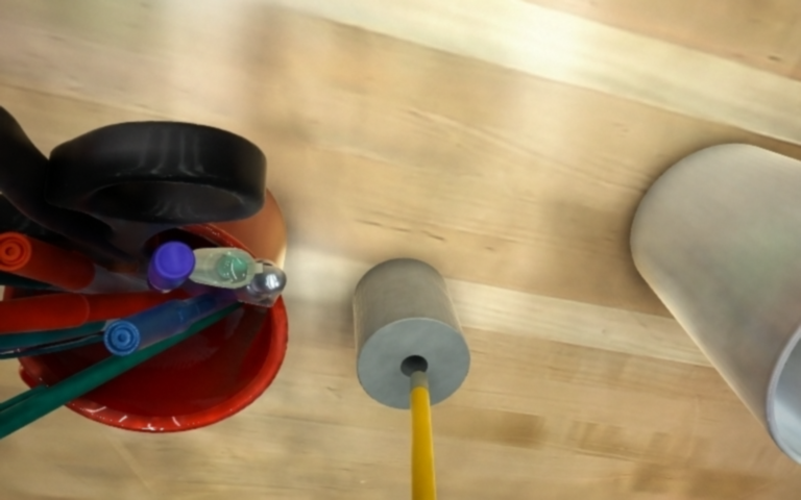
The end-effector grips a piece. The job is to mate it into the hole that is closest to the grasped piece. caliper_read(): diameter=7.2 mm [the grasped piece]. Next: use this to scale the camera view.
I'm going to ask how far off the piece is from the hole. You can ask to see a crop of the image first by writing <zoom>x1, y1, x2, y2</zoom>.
<zoom>370, 320, 490, 440</zoom>
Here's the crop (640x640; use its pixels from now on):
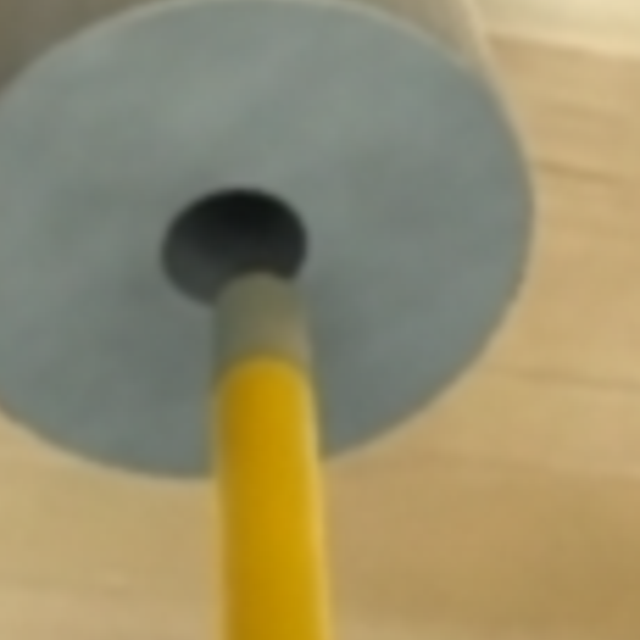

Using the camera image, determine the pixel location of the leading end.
(259, 303)

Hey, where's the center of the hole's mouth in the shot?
(234, 249)

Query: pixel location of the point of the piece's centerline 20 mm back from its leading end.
(264, 440)

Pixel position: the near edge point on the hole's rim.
(222, 191)

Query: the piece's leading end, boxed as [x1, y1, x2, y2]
[219, 266, 299, 339]

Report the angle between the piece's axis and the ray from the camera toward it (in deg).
28

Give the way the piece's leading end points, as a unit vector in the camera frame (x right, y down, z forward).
[0.01, -0.27, 0.96]

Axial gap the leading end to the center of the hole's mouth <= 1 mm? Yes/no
no

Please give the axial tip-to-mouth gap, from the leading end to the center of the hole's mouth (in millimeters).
11.5

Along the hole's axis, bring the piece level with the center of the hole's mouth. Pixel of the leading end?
(240, 210)

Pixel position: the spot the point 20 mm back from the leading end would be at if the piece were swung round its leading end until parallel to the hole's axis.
(296, 484)

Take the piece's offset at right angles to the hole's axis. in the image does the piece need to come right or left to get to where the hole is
left

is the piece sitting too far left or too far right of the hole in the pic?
too far right

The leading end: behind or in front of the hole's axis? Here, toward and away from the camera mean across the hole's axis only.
in front

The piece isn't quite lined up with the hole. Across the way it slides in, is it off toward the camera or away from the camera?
toward

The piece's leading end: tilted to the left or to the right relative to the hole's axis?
right

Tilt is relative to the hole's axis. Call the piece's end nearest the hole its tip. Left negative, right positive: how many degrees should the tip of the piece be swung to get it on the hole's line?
-4°

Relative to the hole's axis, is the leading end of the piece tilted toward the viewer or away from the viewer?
away

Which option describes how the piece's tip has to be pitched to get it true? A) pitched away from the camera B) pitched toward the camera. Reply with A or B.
B
